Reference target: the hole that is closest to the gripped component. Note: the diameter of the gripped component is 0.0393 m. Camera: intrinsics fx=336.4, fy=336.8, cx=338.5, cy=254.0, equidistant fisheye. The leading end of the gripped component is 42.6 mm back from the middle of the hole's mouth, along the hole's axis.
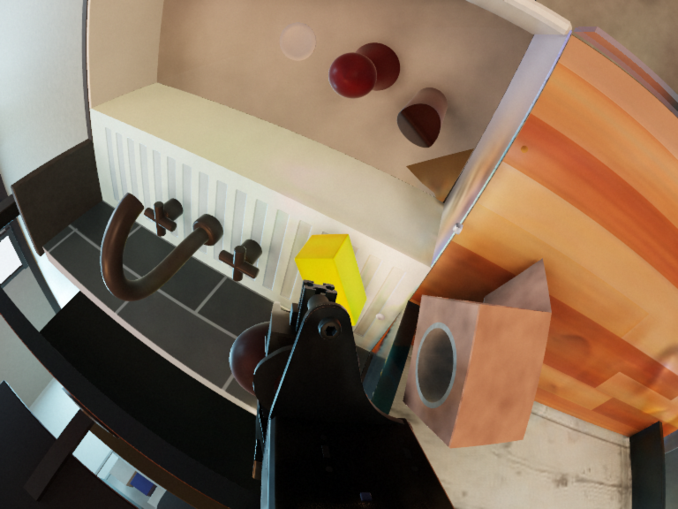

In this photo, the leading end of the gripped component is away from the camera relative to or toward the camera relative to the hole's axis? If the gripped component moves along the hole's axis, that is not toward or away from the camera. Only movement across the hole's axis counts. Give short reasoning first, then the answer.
Leading end at (358, 364), hole at (433, 365)
Gap along the axis ≈ 42.6 mm
Pushed straight in, it lands at (436, 369)
Its miss has a component of 2.7 px toward the camera
Scale that way ≈ 0.88 px/mm
Offset = 2.7 / 0.88 = 3.1 mm
Answer: Toward
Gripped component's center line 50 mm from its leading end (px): (254, 359)
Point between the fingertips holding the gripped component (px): (292, 356)
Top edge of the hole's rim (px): (436, 328)
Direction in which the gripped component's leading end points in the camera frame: [0.98, 0.09, 0.18]
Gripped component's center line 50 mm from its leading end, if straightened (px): (255, 351)
